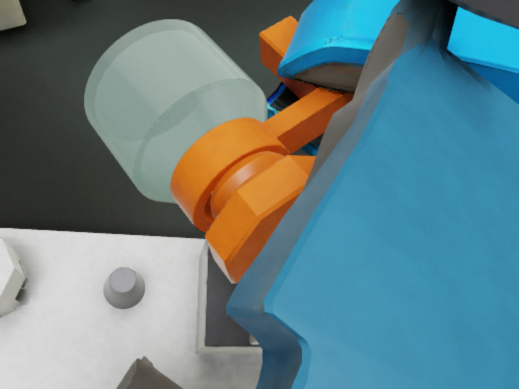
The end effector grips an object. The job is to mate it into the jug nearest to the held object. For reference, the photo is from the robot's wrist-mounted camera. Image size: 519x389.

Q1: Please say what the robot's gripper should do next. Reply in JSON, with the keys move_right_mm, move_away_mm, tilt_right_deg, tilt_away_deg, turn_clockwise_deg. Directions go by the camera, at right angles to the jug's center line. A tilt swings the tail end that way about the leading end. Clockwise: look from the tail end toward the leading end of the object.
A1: {"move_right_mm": -2.1, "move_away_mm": 4.7, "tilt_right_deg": 0, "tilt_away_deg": 0, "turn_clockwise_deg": 0}

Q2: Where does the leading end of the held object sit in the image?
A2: (245, 183)

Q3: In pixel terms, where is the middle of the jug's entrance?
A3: (243, 190)

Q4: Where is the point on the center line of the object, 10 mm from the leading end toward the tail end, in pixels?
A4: (263, 204)

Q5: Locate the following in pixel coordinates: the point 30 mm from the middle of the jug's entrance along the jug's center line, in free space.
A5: (300, 257)

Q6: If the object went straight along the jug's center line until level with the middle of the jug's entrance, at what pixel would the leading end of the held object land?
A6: (244, 181)

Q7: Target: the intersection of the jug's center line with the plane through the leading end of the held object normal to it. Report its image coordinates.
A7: (244, 192)

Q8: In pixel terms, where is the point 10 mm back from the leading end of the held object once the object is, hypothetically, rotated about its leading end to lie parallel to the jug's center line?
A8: (263, 204)
